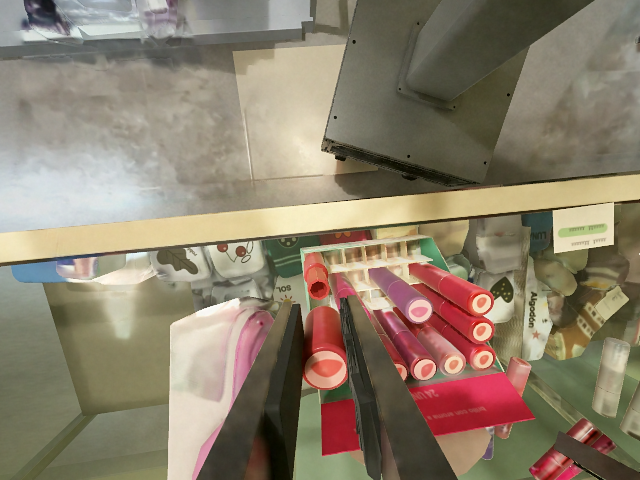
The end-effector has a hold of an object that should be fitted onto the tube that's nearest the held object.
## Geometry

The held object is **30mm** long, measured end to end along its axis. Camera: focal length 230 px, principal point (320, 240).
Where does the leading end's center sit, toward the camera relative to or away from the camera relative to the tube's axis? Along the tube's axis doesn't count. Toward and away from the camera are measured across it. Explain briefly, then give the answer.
Leading end at (323, 322), tube at (318, 289)
Gap along the axis ≈ 26.4 mm
Pushed straight on, it lands at (319, 299)
Its miss has a component of 9.8 px away from the camera
Scale that way ≈ 1.66 px/mm
Offset = 9.8 / 1.66 = 5.9 mm
Final answer: Away
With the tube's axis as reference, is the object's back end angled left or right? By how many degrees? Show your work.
Leading end at (323, 322)
30 mm back along its center line: (325, 369)
If it were straight, that would be at (331, 368)
The difference has a component of 6.5 px left
At about 3.01 px/mm, that's 6.5 / 3.01 = 2.2 mm
Its back end leans asin(2.2 / 30) = 4° that way, so its leading end points right
Final answer: Left, 4°
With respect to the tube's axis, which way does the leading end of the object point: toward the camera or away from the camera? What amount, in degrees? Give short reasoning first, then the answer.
If it were straight, the object would be seen about 29° from end-on
It's seen about 29° from end-on
Its back end leans 29 - 29 = 0°
Final answer: 0°
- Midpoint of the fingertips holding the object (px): (322, 323)
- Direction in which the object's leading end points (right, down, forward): [0.00, -0.16, 0.99]
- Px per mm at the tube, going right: 1.8
